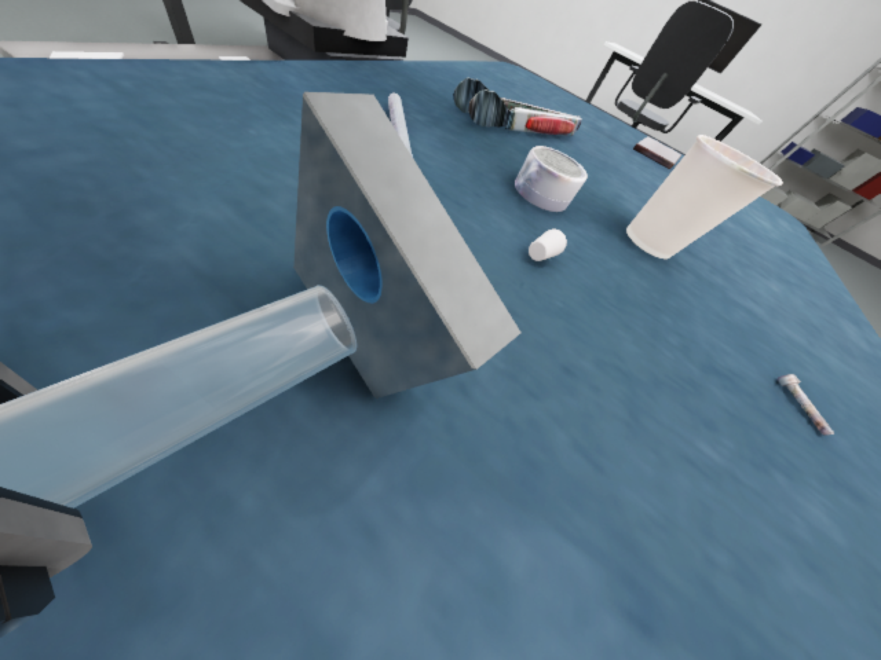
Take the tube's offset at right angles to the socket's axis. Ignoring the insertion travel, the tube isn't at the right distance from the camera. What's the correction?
Bring it closer to the camera.

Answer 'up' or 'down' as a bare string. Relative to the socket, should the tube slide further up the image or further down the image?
up

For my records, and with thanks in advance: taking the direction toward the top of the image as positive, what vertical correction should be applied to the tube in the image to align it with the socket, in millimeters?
+14 mm
